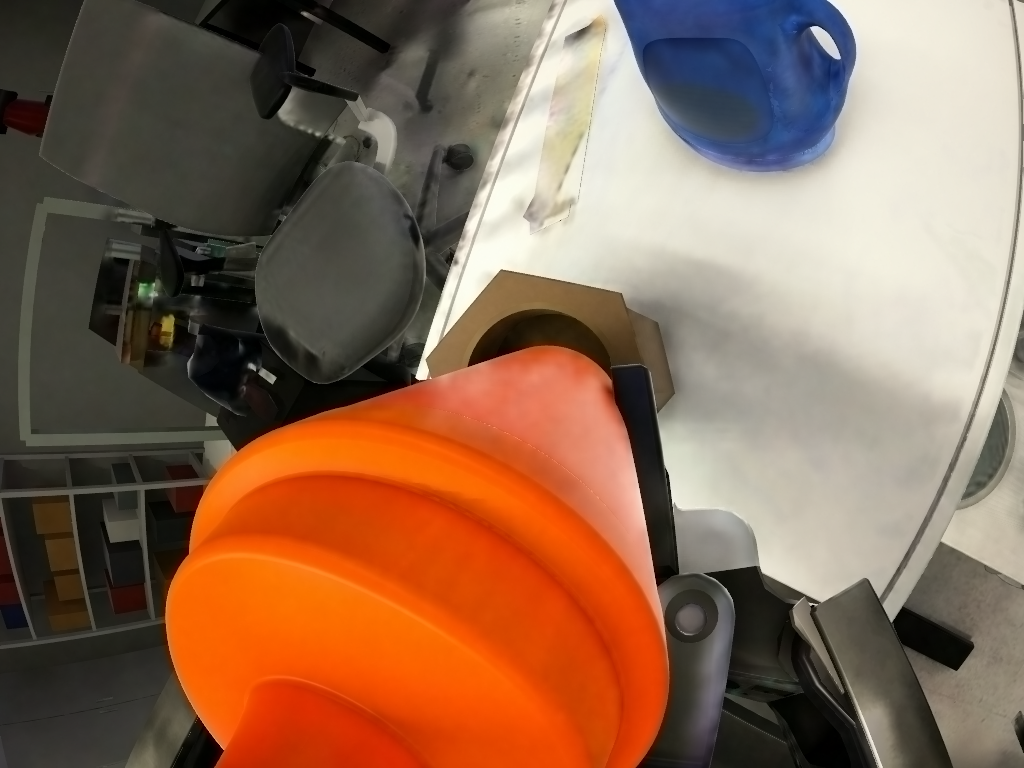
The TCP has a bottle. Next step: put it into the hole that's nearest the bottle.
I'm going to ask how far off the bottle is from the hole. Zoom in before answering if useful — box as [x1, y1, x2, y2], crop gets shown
[150, 178, 740, 768]
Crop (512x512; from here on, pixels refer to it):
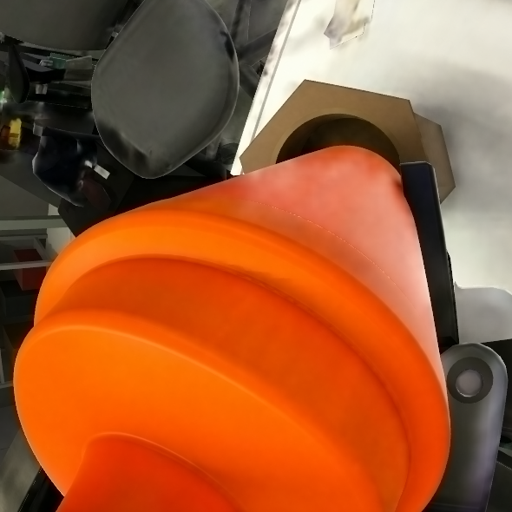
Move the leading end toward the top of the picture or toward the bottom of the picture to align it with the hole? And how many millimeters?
Up, 7.4 mm
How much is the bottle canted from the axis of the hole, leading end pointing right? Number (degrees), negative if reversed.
0
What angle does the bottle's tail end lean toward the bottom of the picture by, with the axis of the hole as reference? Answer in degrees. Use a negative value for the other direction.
1
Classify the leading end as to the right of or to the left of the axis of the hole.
Right
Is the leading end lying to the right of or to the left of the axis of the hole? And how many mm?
Right, 3.1 mm
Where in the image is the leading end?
(345, 210)
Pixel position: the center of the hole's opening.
(337, 179)
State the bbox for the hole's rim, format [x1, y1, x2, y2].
[274, 113, 403, 244]
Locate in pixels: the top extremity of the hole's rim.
(337, 113)
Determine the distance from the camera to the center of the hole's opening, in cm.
11.6 cm
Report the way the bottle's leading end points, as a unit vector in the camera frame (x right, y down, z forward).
[0.19, -0.12, 0.97]
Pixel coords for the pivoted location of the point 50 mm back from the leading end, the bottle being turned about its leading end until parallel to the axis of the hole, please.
(308, 270)
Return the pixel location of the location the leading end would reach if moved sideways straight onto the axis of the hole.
(334, 182)
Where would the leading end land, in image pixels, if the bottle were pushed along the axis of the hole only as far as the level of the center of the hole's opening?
(348, 206)
